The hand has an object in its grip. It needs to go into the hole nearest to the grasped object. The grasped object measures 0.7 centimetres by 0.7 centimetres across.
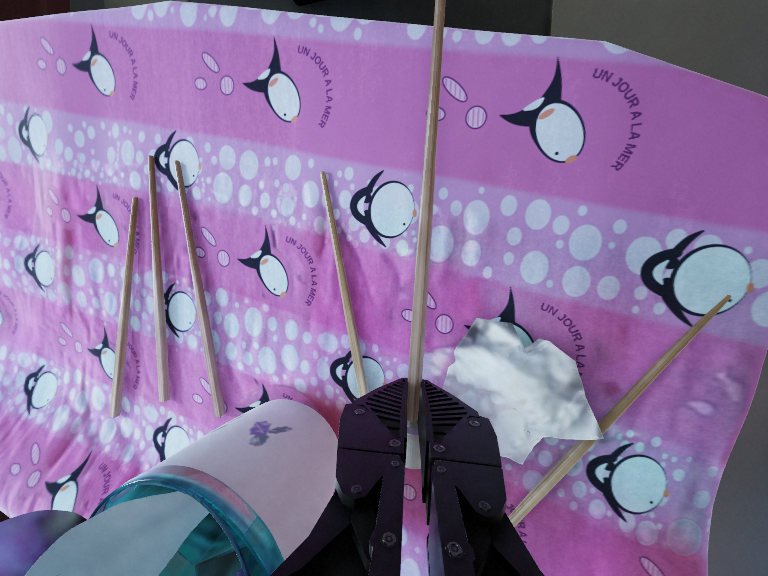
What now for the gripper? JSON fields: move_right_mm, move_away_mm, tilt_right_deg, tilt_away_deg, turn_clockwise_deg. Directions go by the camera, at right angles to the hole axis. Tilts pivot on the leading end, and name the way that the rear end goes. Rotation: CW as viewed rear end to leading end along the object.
{"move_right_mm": 1.5, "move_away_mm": 1.7, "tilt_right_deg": -1, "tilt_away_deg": 1, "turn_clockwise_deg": -16}

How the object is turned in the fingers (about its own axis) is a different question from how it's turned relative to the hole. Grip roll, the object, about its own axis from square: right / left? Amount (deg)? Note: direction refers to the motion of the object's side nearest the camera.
Can't tell exactly from this view: somewhere between 44° left and 10° left. A closer look or another angle would help.

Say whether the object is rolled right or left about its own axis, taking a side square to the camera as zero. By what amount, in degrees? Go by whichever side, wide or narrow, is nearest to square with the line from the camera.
Hard to tell from this view: somewhere between 28° left and 6° right. I'd look again from closer, or from another side.

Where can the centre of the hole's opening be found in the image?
[414, 424]

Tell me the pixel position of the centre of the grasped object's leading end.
[412, 421]

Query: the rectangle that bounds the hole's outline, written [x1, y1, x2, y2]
[406, 419, 421, 429]

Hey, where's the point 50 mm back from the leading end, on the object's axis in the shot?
[417, 343]

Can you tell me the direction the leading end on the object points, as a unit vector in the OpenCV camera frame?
[-0.05, 0.99, 0.15]

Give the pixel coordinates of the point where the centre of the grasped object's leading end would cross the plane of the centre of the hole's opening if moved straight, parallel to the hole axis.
[411, 425]
